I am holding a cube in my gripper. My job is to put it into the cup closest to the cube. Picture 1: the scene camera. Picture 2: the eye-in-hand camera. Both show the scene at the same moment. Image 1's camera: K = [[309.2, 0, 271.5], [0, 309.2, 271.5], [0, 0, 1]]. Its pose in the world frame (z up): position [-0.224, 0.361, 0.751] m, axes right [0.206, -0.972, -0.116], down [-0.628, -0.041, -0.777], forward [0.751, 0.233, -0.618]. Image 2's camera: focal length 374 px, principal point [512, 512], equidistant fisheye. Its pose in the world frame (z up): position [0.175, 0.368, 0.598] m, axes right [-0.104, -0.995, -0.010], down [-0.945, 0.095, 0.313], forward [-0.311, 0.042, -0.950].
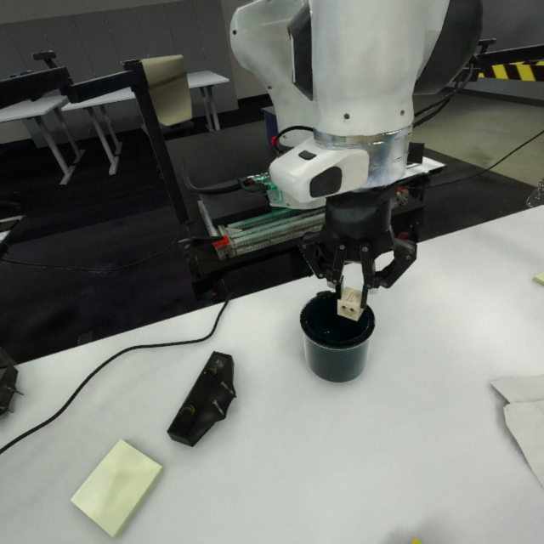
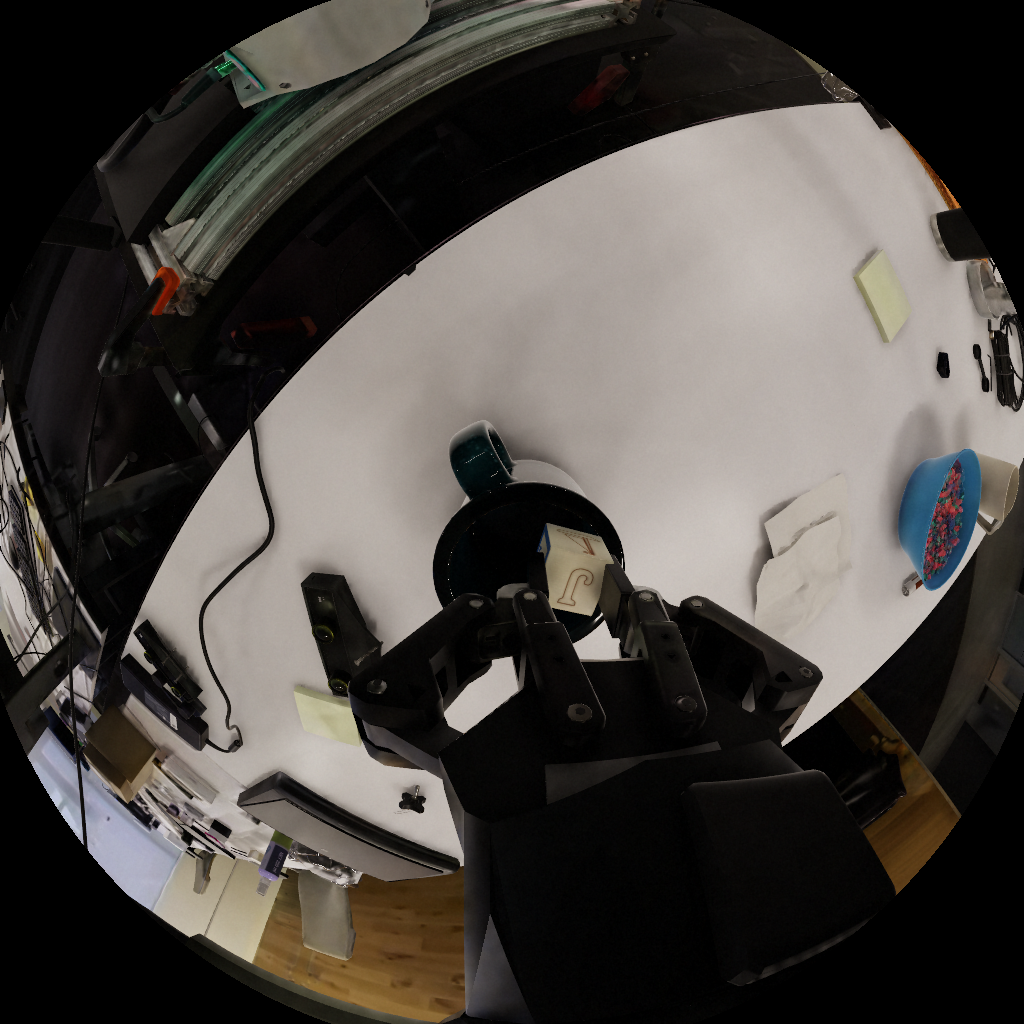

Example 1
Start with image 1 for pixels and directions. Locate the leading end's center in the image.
[351, 311]
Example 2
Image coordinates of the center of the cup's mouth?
[336, 316]
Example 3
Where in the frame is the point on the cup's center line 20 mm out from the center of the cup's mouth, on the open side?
[336, 306]
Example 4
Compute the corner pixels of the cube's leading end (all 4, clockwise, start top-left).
[345, 301], [365, 307], [357, 321], [337, 314]
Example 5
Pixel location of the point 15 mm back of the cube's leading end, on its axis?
[351, 303]
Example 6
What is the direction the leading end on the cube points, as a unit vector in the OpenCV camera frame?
[0.13, 0.77, 0.62]
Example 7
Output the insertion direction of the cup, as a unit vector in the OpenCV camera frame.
[0.12, 0.78, 0.62]
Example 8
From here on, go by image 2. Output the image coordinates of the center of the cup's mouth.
[529, 579]
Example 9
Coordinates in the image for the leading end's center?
[565, 555]
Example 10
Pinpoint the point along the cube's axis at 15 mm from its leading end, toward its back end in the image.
[568, 568]
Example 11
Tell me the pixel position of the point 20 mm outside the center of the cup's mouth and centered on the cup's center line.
[530, 599]
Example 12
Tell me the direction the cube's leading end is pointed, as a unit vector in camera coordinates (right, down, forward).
[0.02, -0.32, 0.95]
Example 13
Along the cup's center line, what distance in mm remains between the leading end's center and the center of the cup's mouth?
1 mm
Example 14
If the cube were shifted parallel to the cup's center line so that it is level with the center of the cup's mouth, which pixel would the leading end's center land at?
[565, 554]
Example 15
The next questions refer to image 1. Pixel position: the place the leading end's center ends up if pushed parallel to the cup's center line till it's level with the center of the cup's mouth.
[351, 311]
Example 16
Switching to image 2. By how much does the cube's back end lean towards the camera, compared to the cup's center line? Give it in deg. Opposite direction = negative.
-1
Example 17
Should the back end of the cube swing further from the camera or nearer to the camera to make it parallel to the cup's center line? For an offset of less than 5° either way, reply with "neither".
neither
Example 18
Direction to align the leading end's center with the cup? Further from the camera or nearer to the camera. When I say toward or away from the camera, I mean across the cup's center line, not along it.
further
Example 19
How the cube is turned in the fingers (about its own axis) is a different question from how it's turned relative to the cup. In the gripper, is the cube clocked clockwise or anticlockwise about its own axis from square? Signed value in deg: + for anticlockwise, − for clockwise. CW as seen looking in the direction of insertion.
-13
